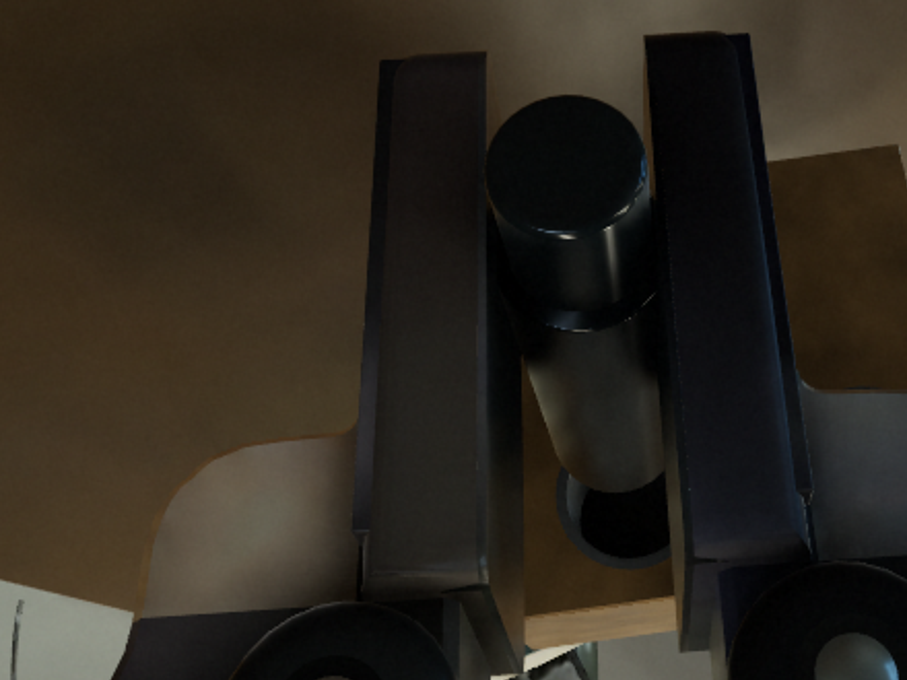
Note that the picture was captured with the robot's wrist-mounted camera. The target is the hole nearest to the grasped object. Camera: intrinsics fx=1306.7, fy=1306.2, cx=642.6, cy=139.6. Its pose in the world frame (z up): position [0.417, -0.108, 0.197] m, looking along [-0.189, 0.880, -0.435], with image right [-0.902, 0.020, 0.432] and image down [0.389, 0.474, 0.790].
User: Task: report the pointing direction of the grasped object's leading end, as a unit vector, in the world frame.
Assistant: [-0.01, 1.00, 0.01]
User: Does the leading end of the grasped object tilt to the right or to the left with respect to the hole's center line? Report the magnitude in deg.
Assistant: 1 deg left
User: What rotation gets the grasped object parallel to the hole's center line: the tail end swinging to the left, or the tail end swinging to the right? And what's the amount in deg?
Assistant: 1 deg left
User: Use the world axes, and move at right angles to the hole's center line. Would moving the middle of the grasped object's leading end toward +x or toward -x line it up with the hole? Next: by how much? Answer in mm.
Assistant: 1 mm +x
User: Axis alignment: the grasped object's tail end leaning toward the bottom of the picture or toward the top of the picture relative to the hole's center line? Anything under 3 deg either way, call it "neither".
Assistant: neither
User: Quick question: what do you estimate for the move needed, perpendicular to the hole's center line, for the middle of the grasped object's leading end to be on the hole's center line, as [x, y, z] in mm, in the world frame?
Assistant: [0.8, 0.0, 1.9]
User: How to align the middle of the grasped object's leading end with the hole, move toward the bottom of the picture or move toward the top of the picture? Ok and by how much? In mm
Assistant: 2 mm down
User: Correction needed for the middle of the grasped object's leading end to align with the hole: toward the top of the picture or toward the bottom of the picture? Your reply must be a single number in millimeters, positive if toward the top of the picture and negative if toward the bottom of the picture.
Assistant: -2
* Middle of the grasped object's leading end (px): [616, 429]
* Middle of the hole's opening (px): [630, 492]
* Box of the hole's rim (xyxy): [566, 428, 694, 558]
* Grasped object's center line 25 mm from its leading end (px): [598, 337]
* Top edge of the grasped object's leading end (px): [616, 368]
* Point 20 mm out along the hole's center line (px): [615, 444]
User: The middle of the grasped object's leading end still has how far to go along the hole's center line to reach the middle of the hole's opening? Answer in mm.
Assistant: Unclear when looking along the axis: roughly 12 to 27 mm. A look from the side would settle it.
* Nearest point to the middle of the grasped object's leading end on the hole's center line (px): [617, 451]
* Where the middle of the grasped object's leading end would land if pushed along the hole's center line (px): [628, 472]
